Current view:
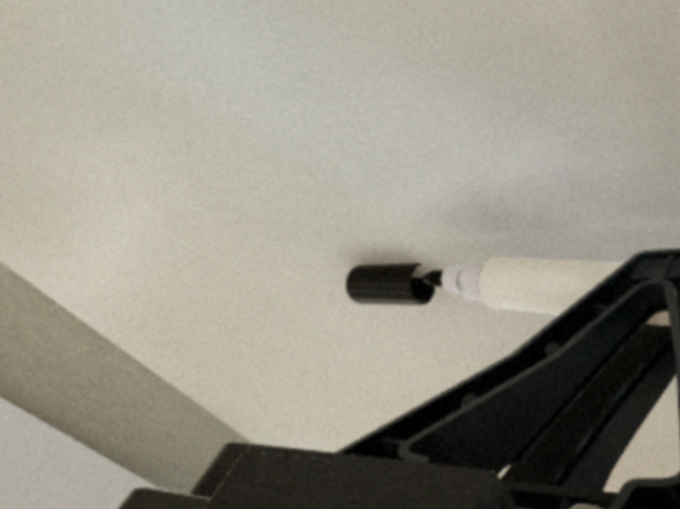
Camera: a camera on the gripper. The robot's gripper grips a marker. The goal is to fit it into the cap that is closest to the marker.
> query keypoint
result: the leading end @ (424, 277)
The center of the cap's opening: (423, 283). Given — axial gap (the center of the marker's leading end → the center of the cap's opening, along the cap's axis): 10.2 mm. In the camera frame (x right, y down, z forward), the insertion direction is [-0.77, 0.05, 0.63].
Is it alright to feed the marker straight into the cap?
Not yet. Tilt the marker's tail end 4 degrees up in the image and 4 degrees away from the camera, pivoting on its leading end. Shift the marker 2 mm down in the image and 12 mm away from the camera. Then push it straight in.
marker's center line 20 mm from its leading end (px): (493, 282)
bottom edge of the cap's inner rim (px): (423, 301)
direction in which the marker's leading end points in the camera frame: [-0.73, -0.01, 0.68]
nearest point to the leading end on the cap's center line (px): (456, 283)
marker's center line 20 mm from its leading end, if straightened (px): (496, 276)
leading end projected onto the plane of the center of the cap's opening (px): (391, 277)
